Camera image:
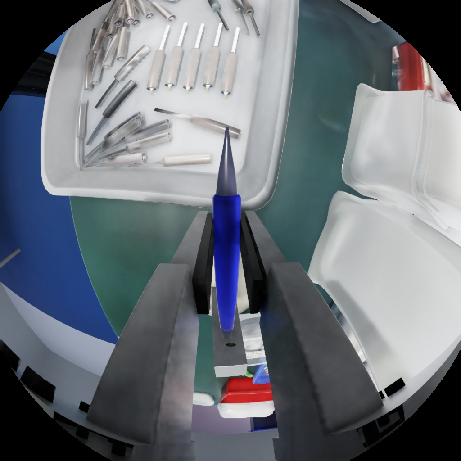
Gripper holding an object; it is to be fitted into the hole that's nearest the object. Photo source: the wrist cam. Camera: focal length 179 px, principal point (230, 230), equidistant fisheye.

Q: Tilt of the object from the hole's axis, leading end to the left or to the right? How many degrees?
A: 1° left

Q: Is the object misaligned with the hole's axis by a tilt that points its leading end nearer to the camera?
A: no

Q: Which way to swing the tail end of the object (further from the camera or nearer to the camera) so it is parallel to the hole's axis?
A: further

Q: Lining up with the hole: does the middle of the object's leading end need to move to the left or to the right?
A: right

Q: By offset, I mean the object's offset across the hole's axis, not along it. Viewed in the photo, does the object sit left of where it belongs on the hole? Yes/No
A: Yes

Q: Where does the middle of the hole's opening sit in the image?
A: (230, 344)

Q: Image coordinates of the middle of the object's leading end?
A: (227, 338)

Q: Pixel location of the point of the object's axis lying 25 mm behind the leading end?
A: (226, 325)

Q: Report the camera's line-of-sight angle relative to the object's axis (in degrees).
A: 24

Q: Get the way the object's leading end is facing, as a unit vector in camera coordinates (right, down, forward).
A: [-0.01, 0.85, 0.52]

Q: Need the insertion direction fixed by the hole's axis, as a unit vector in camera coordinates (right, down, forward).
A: [0.00, 0.91, 0.41]

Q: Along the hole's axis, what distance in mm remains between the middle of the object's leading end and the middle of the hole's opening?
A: 10.7 mm

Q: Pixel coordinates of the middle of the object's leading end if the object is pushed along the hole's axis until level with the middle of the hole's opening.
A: (227, 344)

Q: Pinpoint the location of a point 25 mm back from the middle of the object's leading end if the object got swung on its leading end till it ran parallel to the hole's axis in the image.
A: (226, 321)
